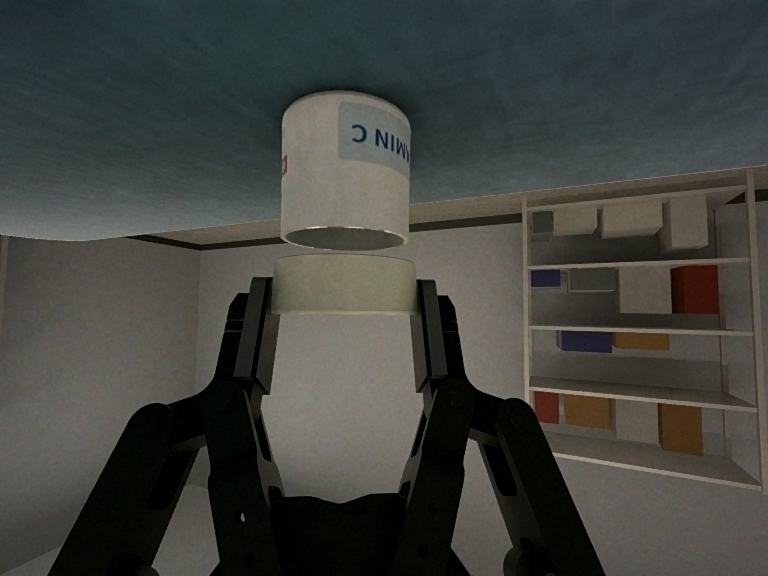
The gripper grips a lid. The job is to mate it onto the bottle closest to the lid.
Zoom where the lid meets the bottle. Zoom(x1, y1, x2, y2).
zoom(240, 130, 500, 390)
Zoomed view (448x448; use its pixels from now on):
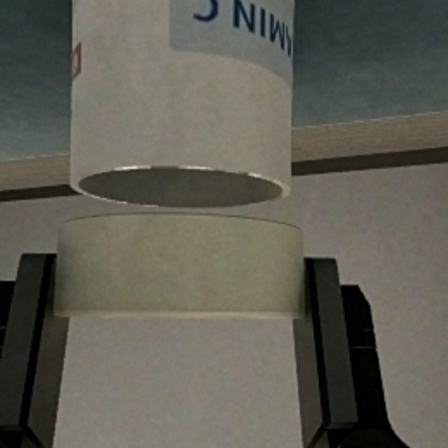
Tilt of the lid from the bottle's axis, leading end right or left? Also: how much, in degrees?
0°
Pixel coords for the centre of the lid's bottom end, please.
(183, 231)
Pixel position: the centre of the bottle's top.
(182, 190)
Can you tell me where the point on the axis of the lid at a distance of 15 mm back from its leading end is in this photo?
(182, 298)
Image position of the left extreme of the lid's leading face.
(61, 228)
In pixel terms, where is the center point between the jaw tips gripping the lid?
(182, 289)
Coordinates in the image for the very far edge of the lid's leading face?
(183, 244)
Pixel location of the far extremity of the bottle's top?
(182, 208)
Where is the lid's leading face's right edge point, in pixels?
(301, 234)
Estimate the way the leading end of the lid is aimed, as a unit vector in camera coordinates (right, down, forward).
[0.01, -1.00, 0.06]
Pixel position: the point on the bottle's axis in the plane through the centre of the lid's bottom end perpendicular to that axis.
(181, 231)
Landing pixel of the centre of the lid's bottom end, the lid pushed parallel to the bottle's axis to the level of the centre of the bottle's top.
(184, 190)
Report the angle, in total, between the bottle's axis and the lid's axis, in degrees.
0°
